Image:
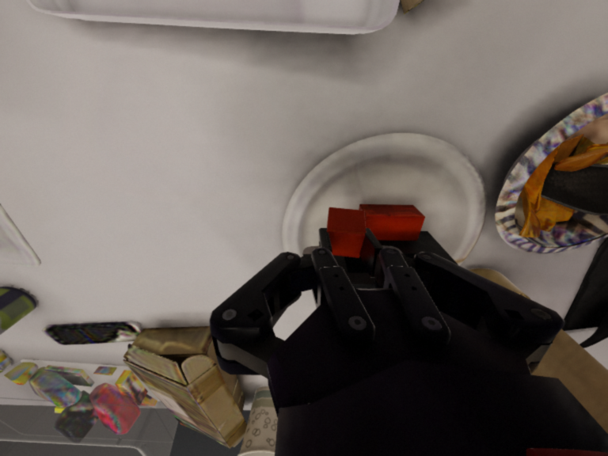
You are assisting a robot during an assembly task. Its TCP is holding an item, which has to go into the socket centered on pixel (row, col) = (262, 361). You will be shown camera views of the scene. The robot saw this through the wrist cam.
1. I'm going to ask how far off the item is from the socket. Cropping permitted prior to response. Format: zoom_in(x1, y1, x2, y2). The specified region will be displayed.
zoom_in(280, 180, 410, 310)
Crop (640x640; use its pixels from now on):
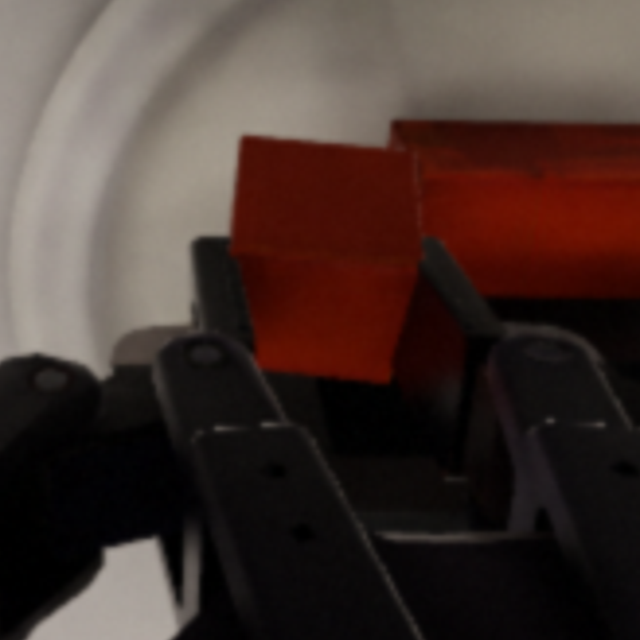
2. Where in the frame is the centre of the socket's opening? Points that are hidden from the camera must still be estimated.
(400, 404)
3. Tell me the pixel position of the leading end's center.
(303, 312)
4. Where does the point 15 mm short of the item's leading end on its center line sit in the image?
(315, 255)
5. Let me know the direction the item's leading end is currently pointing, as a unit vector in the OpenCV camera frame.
[0.00, 0.69, 0.72]
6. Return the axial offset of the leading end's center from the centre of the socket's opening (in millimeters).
23.2 mm
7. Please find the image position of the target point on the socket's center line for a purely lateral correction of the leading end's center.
(418, 304)
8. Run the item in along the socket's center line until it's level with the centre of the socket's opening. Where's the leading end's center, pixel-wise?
(292, 413)
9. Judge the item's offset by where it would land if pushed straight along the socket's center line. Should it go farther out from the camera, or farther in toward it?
Farther out from the camera, 8.4 mm.
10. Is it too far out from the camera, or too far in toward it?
Too far in toward the camera, 8.4 mm.
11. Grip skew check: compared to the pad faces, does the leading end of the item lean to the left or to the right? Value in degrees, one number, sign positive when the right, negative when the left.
-0.3
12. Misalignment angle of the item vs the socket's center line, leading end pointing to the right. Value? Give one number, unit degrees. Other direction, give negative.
-4.3
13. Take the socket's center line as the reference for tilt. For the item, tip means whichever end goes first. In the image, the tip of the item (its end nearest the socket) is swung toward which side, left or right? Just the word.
left
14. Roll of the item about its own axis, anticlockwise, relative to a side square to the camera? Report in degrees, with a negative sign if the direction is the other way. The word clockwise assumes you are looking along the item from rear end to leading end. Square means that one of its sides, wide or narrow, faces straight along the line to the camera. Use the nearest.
7.8
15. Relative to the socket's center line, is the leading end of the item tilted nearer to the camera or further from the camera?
further
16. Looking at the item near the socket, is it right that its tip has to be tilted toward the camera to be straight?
Yes
